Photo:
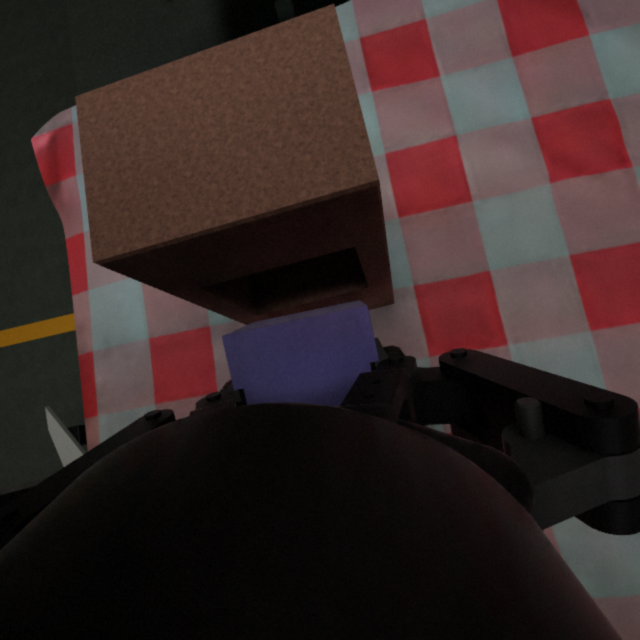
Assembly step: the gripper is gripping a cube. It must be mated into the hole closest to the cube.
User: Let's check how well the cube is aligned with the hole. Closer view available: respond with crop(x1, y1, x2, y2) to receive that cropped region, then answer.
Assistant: crop(140, 170, 430, 460)
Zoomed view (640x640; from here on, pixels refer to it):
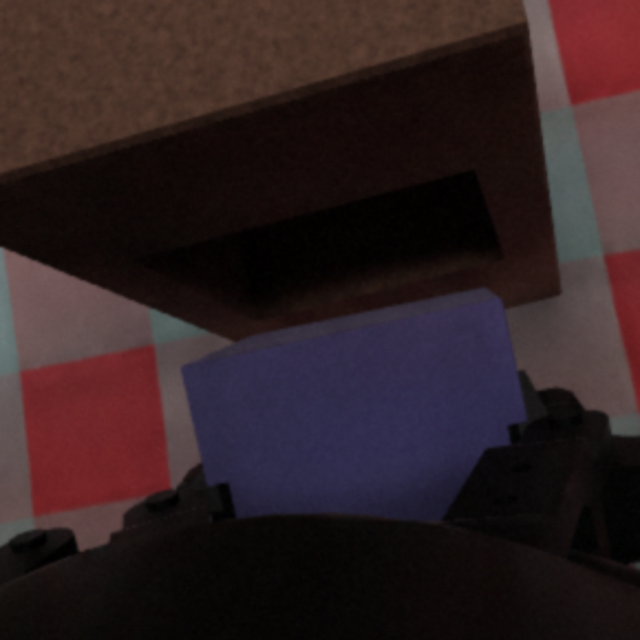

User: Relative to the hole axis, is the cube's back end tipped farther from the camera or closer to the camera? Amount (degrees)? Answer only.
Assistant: 15° farther

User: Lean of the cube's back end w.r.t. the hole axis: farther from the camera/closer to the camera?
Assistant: Farther

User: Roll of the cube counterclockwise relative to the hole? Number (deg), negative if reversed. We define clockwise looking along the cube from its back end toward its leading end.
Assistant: -5

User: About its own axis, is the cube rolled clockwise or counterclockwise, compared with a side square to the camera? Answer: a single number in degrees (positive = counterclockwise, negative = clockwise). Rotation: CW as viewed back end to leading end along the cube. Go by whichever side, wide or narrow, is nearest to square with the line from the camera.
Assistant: 6
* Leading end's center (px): [354, 318]
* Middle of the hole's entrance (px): [345, 259]
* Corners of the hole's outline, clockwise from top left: [132, 260], [474, 168], [506, 258], [256, 321]
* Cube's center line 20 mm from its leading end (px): [378, 426]
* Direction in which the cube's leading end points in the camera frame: [-0.21, -0.98, -0.06]
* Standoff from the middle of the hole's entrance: 10.0 mm
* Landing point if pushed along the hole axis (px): [344, 266]
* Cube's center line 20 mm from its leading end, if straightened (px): [376, 427]
